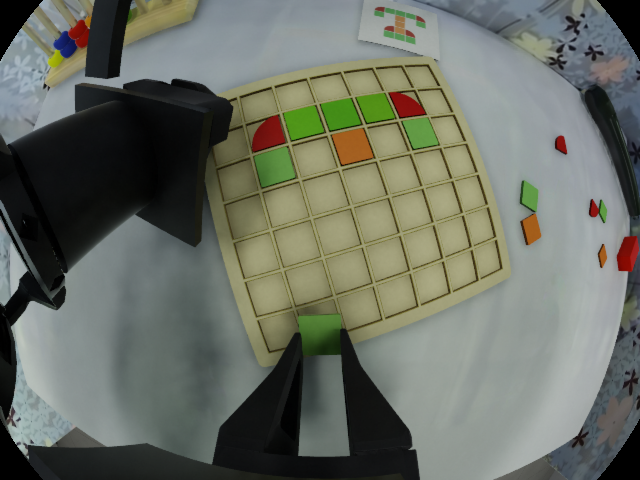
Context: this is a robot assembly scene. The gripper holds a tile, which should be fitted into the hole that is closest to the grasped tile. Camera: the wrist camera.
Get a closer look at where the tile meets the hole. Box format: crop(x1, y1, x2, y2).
crop(270, 280, 370, 380)
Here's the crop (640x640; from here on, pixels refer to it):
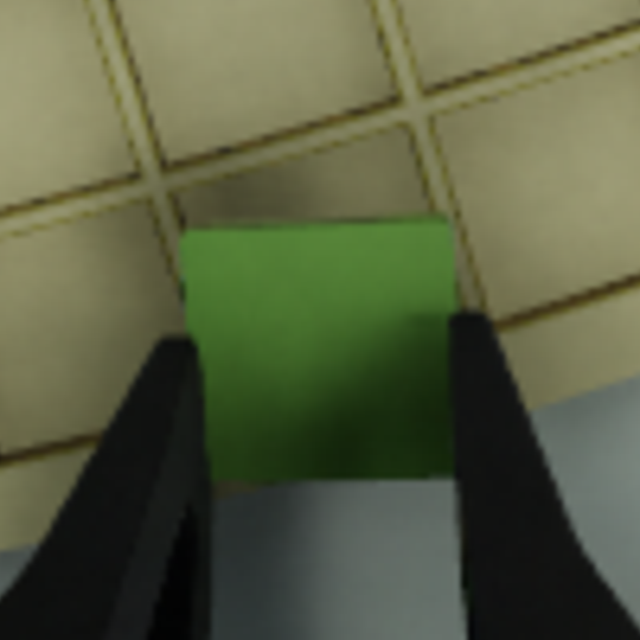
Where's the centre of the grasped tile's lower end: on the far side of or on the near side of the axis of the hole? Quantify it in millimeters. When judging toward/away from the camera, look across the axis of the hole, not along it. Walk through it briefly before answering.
Leading end at (327, 345), hole at (322, 269)
Gap along the axis ≈ 26.9 mm
Pushed straight in, it lands at (317, 265)
Its miss has a component of 4.7 px to the near side
Scale that way ≈ 8.62 px/mm
Offset = 4.7 / 8.62 = 0.5 mm
Answer: 0.5 mm to the near side
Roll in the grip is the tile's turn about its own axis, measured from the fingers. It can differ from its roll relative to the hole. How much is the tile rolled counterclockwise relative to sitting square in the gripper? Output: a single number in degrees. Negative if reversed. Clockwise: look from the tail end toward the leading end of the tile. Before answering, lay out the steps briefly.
Across its leading end, its midline runs from (196, 348) to (461, 340)
Square in the fingers, that would run from (196, 346) to (461, 342)
So it's rolled about 1° counterclockwise
Answer: 1
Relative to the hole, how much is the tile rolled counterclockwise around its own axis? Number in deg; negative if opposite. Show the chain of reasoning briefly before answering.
Across its leading end, its midline runs from (196, 348) to (461, 340)
Matched to the hole, that would run from (202, 374) to (457, 313)
So it's rolled about 12° clockwise
Answer: -12
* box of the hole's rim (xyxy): [171, 125, 471, 405]
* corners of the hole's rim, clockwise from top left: (171, 193), (407, 125), (471, 338), (240, 405)
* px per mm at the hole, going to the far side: 8.6
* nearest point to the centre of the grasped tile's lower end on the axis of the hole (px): (334, 350)
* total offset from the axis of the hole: 0.8 mm
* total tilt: 11°
